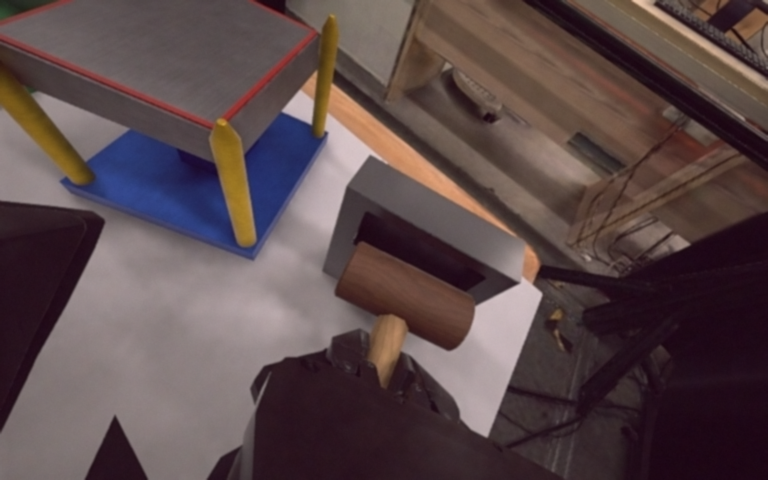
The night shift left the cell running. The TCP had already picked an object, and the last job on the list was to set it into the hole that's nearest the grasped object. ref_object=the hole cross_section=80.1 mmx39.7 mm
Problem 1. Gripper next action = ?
Swing the object's rear end 8.7° to the near side, pivoting on its leading end. Move the object 3 mm left and 4 mm to the near side. Then slide it straight in.
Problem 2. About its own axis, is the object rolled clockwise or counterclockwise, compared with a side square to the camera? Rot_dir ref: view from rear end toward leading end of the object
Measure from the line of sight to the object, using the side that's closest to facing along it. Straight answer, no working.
Clockwise
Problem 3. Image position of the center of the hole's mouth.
(413, 259)
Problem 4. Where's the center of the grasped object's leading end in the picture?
(413, 269)
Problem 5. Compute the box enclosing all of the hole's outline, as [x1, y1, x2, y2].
[351, 210, 487, 299]
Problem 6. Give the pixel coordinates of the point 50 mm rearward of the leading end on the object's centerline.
(382, 347)
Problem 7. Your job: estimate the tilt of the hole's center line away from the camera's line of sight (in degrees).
56.0°
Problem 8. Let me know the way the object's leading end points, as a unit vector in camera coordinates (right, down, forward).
[0.39, -0.81, 0.44]
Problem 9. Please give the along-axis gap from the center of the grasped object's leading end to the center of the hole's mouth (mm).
5 mm
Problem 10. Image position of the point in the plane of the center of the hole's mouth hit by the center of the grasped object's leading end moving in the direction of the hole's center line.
(416, 264)
